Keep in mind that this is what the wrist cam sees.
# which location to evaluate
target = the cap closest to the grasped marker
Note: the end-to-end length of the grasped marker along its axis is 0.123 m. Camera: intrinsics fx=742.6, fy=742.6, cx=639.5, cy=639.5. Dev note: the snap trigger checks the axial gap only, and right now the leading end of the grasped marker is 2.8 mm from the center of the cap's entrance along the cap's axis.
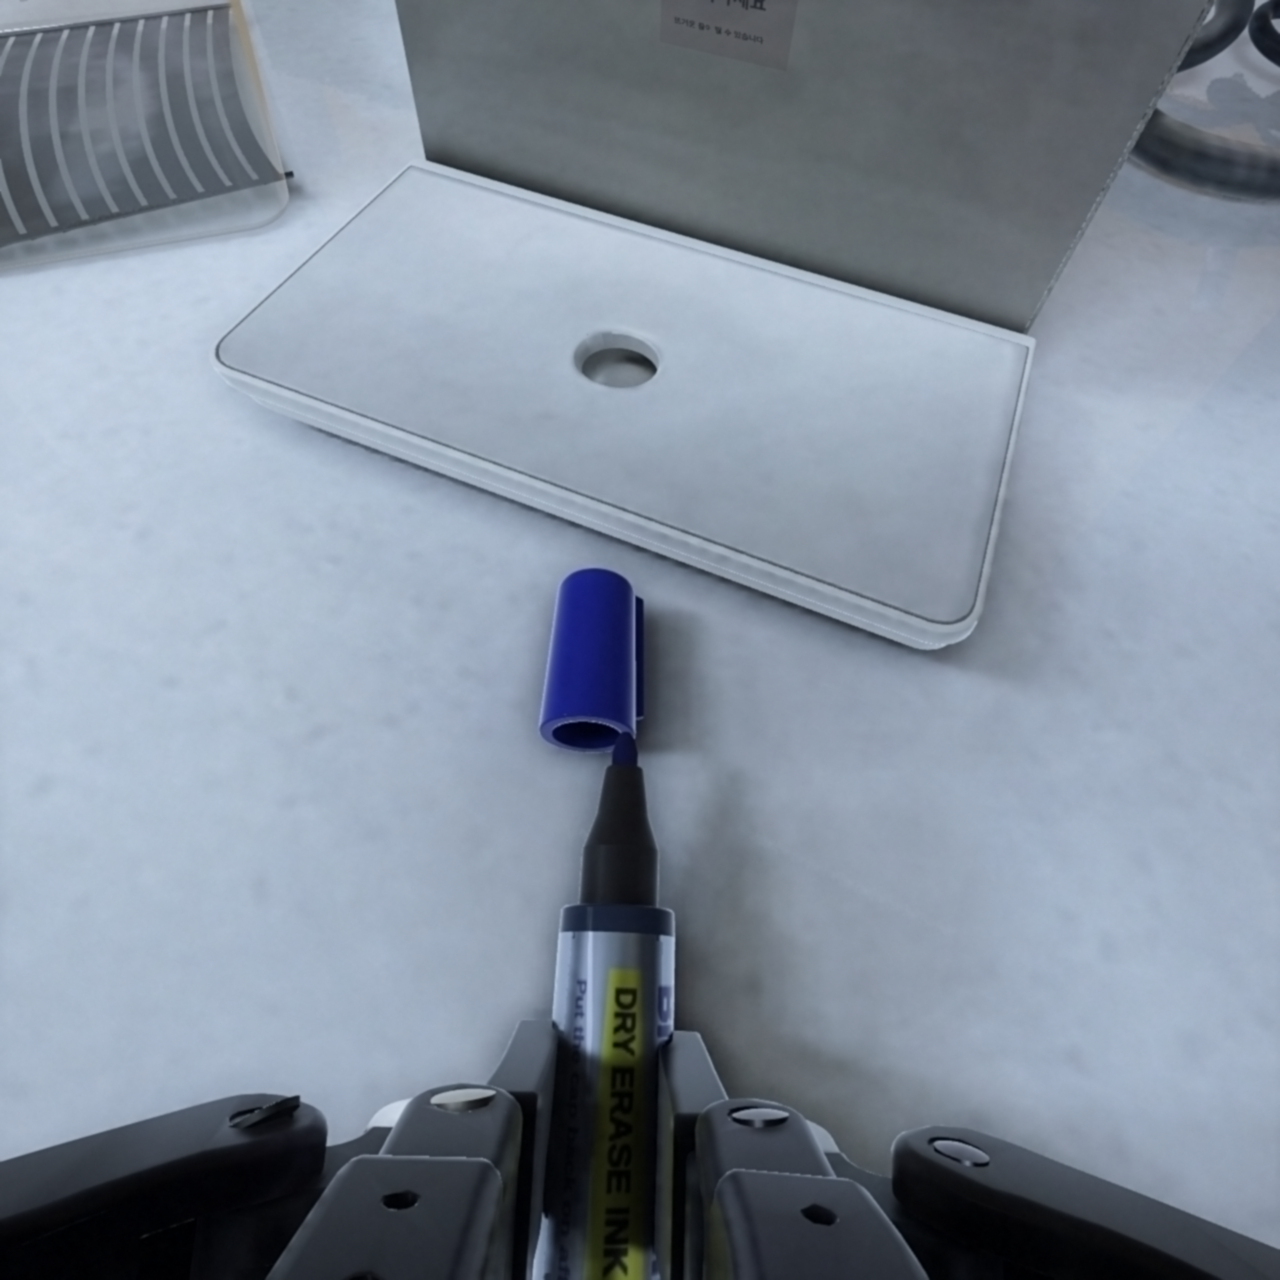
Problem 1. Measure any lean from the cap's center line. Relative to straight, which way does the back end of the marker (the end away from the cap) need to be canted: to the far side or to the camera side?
Camera side
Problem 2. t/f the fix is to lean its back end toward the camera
true
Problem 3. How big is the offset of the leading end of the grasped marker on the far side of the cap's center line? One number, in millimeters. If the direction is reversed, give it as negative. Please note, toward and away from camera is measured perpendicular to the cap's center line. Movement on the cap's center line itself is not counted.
-9
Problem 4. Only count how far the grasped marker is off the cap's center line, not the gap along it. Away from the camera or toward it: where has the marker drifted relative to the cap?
Toward it
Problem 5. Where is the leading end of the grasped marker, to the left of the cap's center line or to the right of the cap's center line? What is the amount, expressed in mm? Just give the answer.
7 mm right
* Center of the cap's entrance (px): (587, 735)
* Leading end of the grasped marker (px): (626, 731)
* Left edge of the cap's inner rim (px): (551, 733)
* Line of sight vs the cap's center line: 67 degrees
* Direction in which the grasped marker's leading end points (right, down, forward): [0.04, -0.91, 0.42]
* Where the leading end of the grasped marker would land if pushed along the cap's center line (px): (626, 717)
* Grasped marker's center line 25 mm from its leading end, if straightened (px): (620, 873)
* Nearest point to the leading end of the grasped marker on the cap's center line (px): (586, 748)
